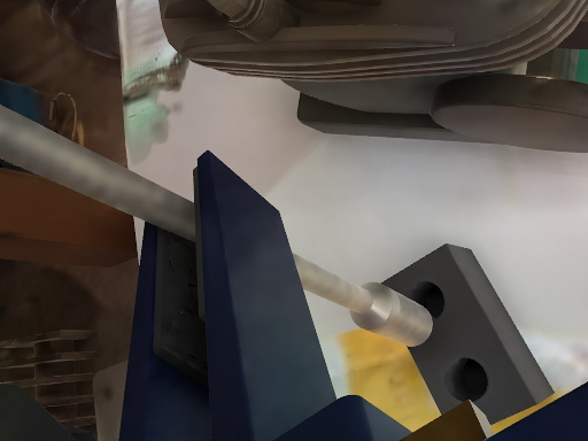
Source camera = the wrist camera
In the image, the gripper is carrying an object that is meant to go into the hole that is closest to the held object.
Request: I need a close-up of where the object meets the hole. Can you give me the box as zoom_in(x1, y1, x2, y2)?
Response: zoom_in(340, 270, 510, 440)
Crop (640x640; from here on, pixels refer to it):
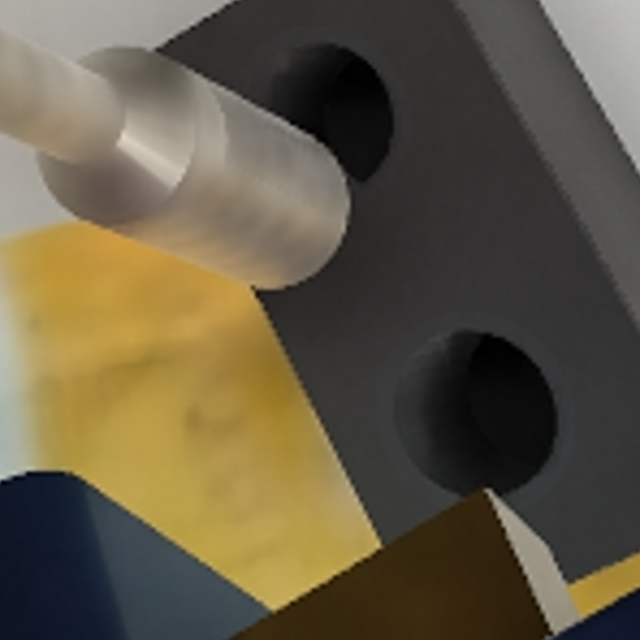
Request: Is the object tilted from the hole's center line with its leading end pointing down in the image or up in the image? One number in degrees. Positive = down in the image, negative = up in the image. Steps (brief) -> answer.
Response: Leading end at (273, 207)
50 mm back along its center line: (38, 103)
If it were straight, that would be at (49, 226)
The difference has a component of 123.2 px up in the image
At about 11.78 px/mm, that's 123.2 / 11.78 = 10.5 mm
Its tail end leans asin(10.5 / 50) = 12° that way, so its leading end points down in the image
Answer: 12
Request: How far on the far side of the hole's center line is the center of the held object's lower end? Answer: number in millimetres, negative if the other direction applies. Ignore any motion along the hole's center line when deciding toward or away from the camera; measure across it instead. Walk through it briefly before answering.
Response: Leading end at (273, 207), hole at (317, 120)
Gap along the axis ≈ 31.4 mm
Pushed straight in, it lands at (377, 199)
Its miss has a component of 54.3 px towards the camera
Scale that way ≈ 8.3 px/mm
Offset = 54.3 / 8.3 = 6.5 mm
Answer: -6.5
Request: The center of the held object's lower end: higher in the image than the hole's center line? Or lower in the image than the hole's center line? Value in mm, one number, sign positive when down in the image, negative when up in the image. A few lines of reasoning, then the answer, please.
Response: Leading end at (273, 207), hole at (317, 120)
Gap along the axis ≈ 31.4 mm
Pushed straight in, it lands at (377, 199)
Its miss has a component of 81.2 px down in the image
Scale that way ≈ 8.76 px/mm
Offset = 81.2 / 8.76 = 9.3 mm
Answer: 9.3
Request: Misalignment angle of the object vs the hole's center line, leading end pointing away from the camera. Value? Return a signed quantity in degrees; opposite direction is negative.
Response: -1
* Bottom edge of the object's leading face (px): (272, 289)
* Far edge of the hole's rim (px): (243, 124)
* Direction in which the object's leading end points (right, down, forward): [0.56, 0.31, 0.77]
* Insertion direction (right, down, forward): [0.54, 0.11, 0.83]
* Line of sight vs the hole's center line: 21°
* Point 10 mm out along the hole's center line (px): (284, 120)
